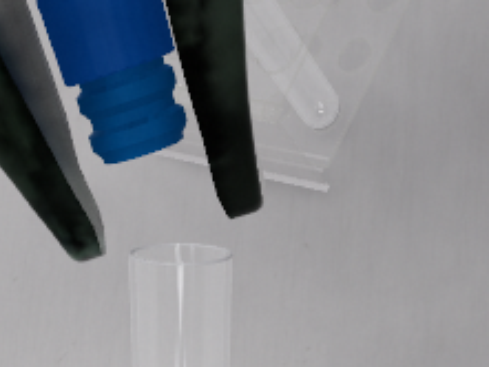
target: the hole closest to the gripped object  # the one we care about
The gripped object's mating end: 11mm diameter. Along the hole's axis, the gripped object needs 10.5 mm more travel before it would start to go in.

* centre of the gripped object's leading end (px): (144, 150)
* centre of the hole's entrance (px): (180, 252)
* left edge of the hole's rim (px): (130, 252)
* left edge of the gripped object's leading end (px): (97, 165)
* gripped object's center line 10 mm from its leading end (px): (115, 51)
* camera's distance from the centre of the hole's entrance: 12.6 cm
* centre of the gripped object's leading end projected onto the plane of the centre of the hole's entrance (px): (146, 249)
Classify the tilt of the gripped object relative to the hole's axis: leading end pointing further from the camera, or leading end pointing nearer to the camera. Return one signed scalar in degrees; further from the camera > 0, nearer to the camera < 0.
1
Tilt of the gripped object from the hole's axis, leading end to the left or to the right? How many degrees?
16° right
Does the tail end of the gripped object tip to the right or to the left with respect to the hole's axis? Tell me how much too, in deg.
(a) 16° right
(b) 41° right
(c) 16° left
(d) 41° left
c
